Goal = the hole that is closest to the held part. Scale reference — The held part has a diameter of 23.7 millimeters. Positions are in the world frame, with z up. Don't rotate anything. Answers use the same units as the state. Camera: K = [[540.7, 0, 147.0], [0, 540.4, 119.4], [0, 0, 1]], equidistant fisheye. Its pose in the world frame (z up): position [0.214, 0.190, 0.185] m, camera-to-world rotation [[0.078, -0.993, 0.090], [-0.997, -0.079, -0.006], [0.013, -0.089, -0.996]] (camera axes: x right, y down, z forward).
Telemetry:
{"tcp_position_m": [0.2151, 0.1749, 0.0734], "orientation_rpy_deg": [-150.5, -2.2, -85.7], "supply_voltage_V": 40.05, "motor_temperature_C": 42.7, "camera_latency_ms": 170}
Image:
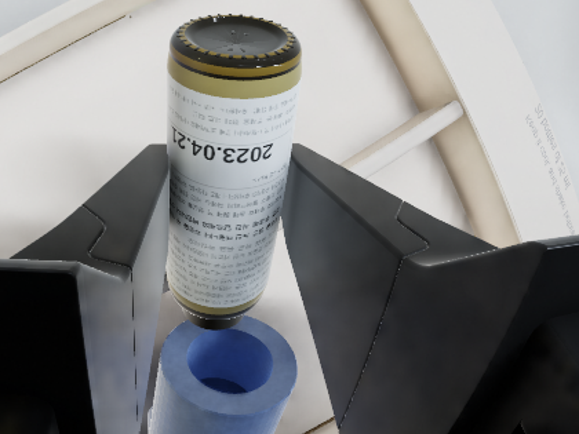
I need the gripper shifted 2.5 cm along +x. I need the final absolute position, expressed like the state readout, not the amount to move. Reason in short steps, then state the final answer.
Now at [0.2151, 0.1749, 0.0734]
Move by [0.0250, 0.0000, 0.0000]
x: 0.2151 + 0.0250 = 0.2401
y: 0.1749 + 0.0000 = 0.1749
z: 0.0734 + 0.0000 = 0.0734
Answer: [0.2401, 0.1749, 0.0734]
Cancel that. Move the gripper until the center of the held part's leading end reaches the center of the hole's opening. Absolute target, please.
[0.1954, 0.1664, 0.0588]
